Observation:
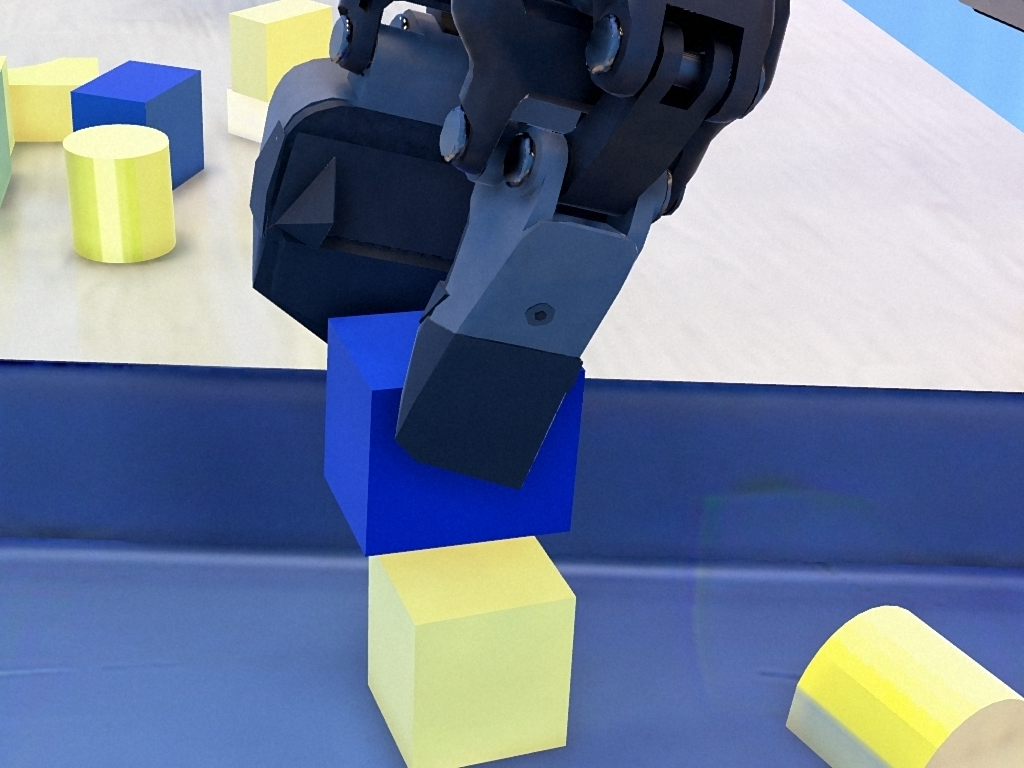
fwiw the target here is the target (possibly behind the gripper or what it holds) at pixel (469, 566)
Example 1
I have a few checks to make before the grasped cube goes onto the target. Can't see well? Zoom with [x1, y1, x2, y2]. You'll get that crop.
[210, 268, 710, 768]
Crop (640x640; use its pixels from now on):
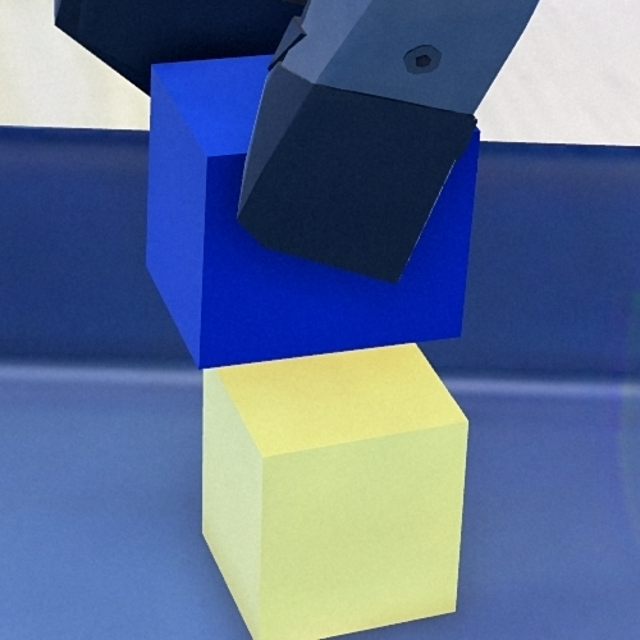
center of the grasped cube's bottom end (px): [300, 300]
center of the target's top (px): [332, 382]
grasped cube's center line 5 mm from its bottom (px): [302, 268]
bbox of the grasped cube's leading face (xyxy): [145, 239, 460, 369]
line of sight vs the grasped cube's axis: 60°
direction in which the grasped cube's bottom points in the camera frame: [-0.07, 0.89, 0.44]
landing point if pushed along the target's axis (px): [298, 367]

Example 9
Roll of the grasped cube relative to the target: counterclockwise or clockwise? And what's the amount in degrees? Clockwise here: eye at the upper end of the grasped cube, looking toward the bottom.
clockwise, 1°

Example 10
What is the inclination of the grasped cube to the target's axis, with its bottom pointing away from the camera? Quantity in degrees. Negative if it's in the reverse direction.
0

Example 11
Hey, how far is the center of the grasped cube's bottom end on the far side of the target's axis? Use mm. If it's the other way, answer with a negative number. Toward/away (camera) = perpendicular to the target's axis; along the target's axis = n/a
3.6

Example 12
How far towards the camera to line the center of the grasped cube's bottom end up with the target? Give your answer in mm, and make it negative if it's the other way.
3.6
